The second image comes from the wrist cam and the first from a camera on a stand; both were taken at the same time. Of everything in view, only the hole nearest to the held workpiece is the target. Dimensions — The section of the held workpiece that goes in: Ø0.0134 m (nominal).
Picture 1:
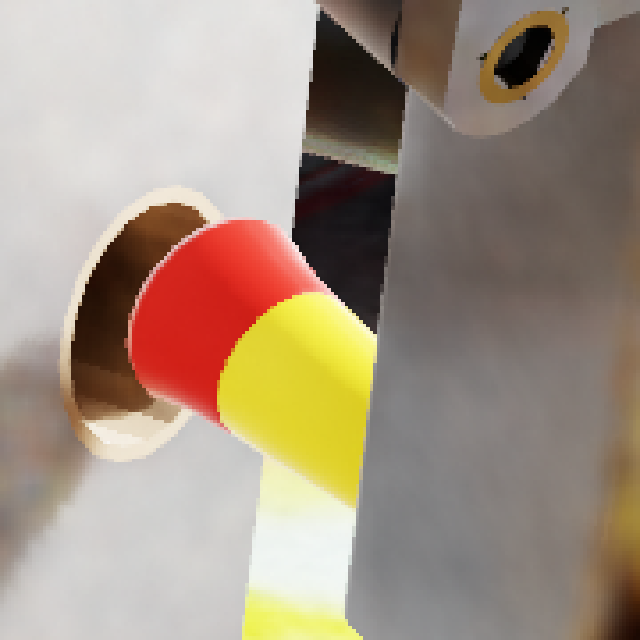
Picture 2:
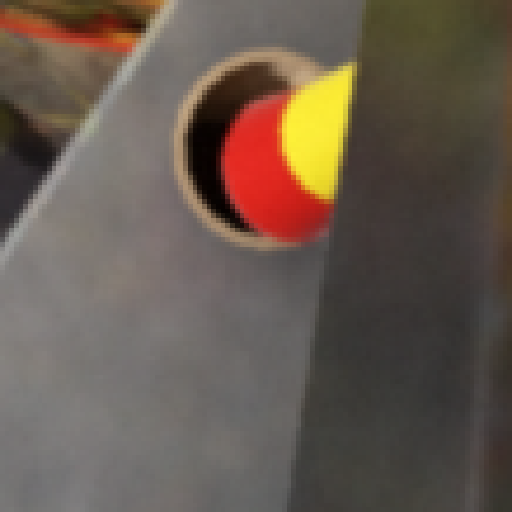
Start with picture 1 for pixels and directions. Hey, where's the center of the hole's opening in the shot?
(148, 324)
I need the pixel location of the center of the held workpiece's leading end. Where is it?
(196, 296)
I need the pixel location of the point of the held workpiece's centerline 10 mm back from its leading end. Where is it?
(293, 374)
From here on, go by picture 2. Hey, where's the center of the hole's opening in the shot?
(271, 146)
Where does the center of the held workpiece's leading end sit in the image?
(279, 174)
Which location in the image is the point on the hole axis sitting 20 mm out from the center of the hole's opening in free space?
(333, 94)
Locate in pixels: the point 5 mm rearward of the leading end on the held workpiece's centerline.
(309, 156)
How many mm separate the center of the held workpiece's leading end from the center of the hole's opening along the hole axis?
5 mm
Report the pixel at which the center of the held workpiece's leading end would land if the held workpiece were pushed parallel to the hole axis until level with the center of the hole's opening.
(266, 184)
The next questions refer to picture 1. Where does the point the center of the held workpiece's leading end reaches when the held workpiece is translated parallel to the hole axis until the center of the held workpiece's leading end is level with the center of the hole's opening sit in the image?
(141, 279)
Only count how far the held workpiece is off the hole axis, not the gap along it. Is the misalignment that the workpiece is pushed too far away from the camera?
No
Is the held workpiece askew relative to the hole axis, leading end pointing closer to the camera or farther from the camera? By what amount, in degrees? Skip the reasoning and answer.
farther, 6°
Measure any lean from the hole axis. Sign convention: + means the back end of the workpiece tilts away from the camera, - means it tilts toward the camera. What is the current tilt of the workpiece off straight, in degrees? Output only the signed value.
-6
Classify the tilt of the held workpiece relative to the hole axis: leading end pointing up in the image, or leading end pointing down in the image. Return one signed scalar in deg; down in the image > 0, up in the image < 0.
-17
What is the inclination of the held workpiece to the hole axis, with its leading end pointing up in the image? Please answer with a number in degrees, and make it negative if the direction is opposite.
17
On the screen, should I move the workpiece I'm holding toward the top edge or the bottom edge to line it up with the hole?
bottom
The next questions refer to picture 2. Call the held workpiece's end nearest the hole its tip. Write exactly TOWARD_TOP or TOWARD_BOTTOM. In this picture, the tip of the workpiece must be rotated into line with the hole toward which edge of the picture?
TOWARD_TOP
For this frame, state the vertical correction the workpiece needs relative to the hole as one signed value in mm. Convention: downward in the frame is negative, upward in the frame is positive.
+3 mm
